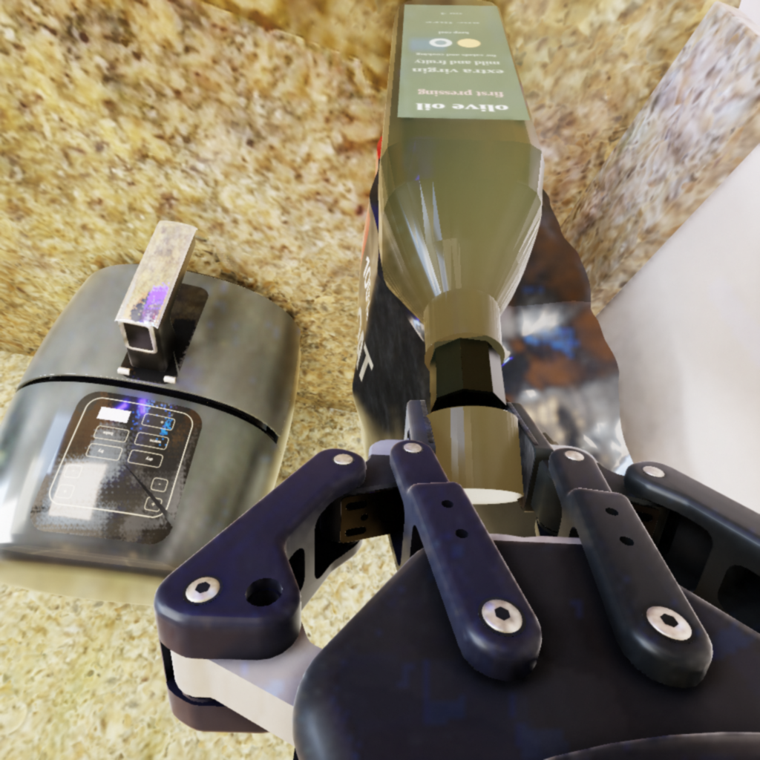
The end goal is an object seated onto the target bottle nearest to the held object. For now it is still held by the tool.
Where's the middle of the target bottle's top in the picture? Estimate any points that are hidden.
(467, 409)
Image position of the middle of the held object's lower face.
(468, 420)
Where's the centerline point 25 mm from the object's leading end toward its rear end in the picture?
(471, 495)
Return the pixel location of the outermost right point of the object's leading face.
(517, 419)
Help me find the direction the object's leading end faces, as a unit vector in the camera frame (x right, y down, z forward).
[0.04, -0.92, 0.39]
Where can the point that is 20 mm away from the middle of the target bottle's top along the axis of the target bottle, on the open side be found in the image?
(471, 461)
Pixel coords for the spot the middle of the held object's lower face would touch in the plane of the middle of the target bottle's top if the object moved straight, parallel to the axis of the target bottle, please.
(467, 404)
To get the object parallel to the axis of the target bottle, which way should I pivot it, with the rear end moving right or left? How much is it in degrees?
right, 1.7 degrees
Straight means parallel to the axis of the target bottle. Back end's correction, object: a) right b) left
a
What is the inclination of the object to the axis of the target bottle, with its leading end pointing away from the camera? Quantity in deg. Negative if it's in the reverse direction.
-12.2
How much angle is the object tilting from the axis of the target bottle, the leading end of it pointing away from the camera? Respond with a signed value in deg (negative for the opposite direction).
-12.2
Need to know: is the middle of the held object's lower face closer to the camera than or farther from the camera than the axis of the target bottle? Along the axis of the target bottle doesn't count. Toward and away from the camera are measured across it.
closer
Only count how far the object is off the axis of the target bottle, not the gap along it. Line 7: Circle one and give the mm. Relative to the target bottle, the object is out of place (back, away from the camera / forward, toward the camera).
Forward, toward the camera, 3.4 mm
